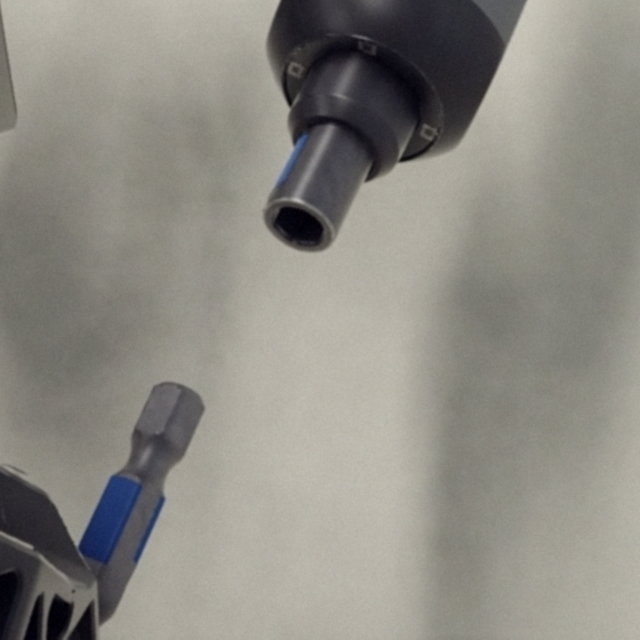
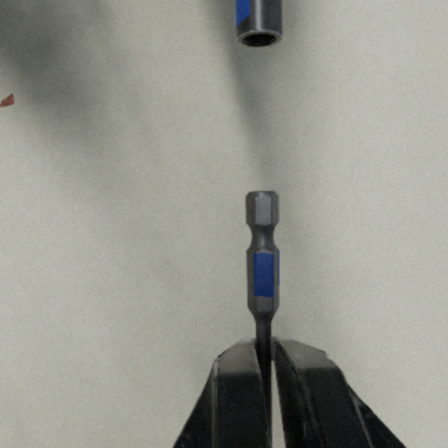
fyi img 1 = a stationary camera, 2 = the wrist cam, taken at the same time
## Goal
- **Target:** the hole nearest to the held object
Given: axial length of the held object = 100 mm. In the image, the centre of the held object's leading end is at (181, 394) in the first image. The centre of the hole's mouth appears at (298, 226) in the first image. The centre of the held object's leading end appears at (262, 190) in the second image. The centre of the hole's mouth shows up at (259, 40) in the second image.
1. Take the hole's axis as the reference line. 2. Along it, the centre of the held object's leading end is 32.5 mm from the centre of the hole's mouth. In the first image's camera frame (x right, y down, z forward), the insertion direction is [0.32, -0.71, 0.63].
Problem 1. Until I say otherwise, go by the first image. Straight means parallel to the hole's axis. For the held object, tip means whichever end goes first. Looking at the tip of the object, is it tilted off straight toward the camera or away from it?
Toward

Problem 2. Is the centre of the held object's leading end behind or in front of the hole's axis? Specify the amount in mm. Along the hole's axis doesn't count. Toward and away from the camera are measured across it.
In front, 5.1 mm

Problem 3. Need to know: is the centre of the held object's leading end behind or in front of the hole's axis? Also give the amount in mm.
In front, 5.1 mm

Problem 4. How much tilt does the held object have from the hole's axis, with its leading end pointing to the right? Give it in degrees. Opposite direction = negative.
-3

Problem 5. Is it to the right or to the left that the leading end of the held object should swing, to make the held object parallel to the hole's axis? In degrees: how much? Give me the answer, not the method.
Right, 3 deg
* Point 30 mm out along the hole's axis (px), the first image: (206, 410)
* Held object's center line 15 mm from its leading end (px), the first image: (128, 510)
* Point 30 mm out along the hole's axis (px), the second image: (260, 181)
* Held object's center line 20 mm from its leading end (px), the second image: (263, 282)
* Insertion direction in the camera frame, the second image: [-0.02, -0.99, -0.13]
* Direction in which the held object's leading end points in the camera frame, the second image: [-0.03, -0.98, -0.20]
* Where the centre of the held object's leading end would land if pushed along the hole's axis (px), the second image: (260, 28)
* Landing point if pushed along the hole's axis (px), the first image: (285, 193)
